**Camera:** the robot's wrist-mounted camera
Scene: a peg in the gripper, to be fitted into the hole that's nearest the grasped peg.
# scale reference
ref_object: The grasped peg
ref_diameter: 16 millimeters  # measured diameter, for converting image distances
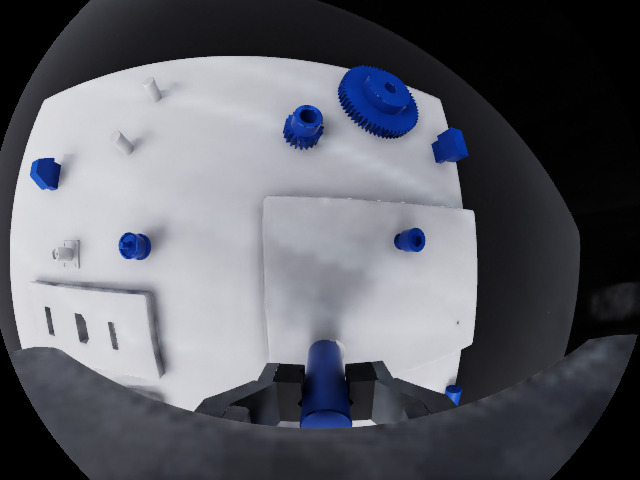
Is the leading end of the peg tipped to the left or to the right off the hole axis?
right
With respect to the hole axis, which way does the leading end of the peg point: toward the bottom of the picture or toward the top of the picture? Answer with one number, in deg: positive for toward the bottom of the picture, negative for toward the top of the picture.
-5.5
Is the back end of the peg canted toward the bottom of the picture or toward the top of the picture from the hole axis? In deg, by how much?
down, 5.5°
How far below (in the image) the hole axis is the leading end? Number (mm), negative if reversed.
-4
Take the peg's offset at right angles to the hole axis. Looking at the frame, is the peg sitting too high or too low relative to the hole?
Too high
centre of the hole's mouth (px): [329, 354]
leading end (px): [324, 353]
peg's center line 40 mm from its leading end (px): [325, 408]
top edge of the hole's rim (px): [330, 339]
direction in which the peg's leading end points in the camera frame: [0.01, -0.02, 1.00]
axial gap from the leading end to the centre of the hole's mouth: 6 mm
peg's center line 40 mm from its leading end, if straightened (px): [358, 396]
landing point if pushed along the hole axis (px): [321, 348]
